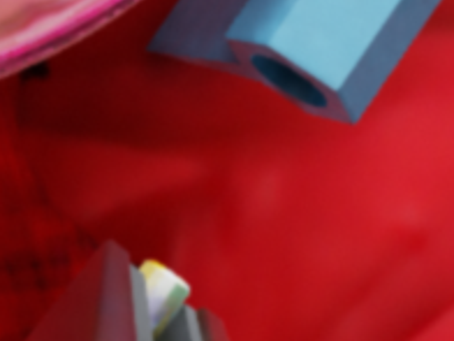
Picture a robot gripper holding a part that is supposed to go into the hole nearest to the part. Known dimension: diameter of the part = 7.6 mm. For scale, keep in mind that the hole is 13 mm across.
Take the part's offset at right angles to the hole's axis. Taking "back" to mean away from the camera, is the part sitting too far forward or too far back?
too far forward
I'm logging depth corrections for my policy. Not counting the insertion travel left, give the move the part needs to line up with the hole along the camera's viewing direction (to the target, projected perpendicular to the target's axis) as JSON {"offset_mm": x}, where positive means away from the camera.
{"offset_mm": 2.7}
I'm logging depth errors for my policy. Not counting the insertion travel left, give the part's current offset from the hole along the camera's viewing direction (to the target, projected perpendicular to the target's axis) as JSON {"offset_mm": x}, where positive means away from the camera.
{"offset_mm": -2.7}
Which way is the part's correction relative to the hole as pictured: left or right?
Left
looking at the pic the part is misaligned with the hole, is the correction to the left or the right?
to the left
